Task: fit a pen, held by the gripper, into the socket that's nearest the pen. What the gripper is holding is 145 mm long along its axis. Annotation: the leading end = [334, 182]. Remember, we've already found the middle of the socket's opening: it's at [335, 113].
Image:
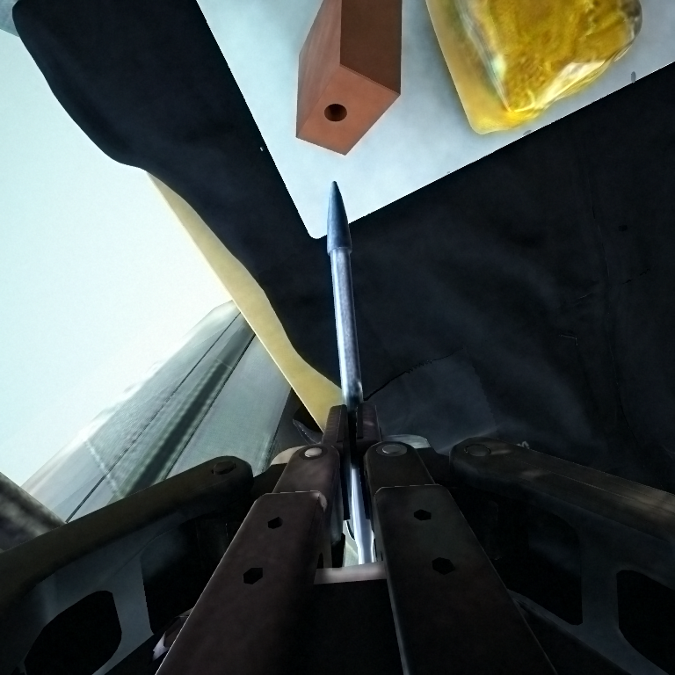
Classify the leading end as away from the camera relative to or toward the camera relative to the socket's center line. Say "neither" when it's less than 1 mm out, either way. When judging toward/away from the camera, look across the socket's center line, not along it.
away
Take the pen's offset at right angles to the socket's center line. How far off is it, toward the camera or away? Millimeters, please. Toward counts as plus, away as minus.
-6 mm
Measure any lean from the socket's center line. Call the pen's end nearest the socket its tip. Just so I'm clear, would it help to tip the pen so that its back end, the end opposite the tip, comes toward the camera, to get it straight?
No
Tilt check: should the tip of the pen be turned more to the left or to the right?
right
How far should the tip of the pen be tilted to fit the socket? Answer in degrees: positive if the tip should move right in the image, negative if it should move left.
+6°
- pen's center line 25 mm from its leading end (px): [339, 241]
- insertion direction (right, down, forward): [0.03, -1.00, 0.06]
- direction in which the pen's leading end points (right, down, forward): [-0.08, -0.99, 0.14]
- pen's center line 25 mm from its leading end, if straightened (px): [332, 243]
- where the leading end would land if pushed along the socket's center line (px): [335, 123]
